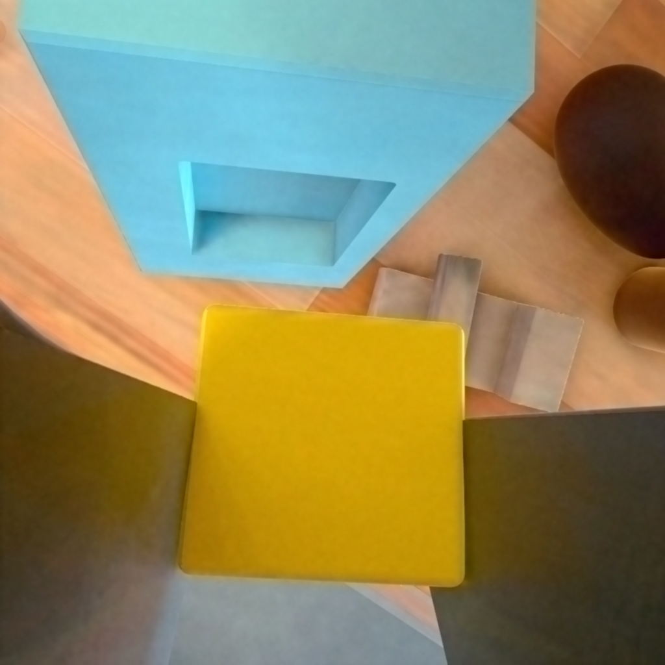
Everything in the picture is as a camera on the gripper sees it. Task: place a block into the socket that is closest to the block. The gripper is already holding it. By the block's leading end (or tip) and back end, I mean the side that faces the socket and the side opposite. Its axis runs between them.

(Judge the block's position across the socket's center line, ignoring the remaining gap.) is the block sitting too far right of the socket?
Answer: yes
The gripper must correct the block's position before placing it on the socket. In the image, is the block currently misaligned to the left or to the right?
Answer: To the right
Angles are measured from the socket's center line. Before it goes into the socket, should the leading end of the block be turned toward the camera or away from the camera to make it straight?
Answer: toward
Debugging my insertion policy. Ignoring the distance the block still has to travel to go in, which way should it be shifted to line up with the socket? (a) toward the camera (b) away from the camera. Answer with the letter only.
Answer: b
